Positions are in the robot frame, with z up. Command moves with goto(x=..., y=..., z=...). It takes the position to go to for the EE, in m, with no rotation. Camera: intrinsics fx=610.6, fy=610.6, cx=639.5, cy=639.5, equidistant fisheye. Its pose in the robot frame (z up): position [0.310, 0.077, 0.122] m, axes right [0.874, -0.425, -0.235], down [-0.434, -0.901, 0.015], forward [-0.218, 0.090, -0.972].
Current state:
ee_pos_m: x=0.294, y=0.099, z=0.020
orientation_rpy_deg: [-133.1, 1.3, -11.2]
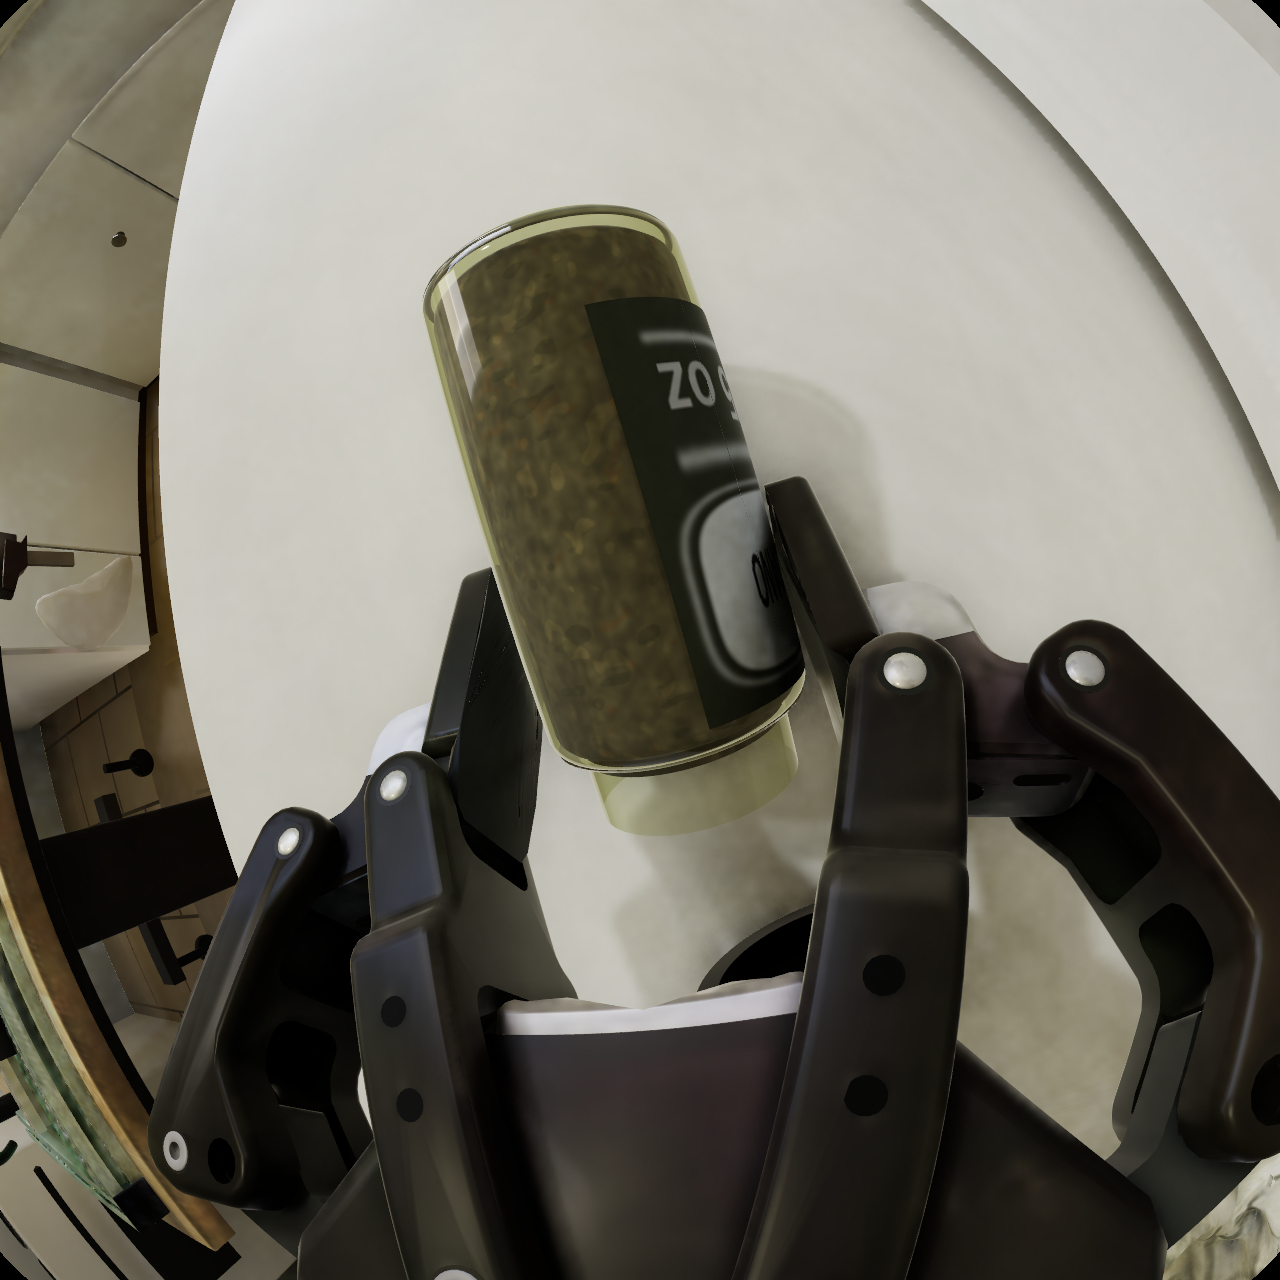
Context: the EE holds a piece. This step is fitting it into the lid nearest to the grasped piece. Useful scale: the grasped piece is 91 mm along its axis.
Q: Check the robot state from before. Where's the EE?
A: x=0.294, y=0.099, z=0.020

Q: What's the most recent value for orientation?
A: [-133.1, 1.3, -11.2]
